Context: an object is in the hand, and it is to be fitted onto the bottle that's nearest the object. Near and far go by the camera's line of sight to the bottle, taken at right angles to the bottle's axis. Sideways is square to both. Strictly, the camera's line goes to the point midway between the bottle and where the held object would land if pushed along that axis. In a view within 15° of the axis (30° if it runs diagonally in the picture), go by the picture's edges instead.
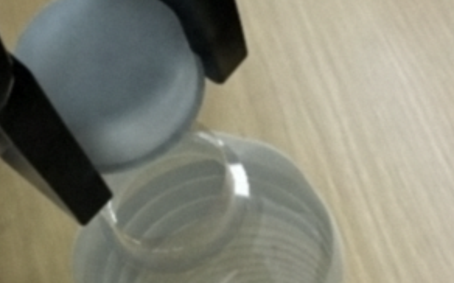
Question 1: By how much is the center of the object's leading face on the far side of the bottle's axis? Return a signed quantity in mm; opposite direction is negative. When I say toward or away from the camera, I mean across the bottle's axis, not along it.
+4.6
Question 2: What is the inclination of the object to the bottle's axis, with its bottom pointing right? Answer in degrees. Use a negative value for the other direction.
0
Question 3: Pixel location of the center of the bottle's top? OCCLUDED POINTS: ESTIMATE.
[167, 189]
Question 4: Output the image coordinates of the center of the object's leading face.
[116, 94]
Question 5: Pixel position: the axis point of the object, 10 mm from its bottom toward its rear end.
[97, 58]
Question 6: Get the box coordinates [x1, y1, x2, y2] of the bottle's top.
[103, 132, 232, 251]
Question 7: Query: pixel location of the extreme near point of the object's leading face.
[153, 162]
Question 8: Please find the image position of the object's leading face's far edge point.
[83, 33]
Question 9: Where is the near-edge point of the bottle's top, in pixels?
[196, 243]
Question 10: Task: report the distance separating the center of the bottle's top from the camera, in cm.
14.8 cm
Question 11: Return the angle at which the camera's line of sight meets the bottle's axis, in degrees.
28
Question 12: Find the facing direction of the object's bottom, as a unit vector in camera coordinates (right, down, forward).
[0.20, 0.44, 0.88]
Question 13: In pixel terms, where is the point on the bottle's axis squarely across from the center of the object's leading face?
[127, 115]
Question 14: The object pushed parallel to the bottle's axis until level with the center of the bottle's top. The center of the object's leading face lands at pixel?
[158, 170]
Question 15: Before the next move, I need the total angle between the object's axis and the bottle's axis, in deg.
1
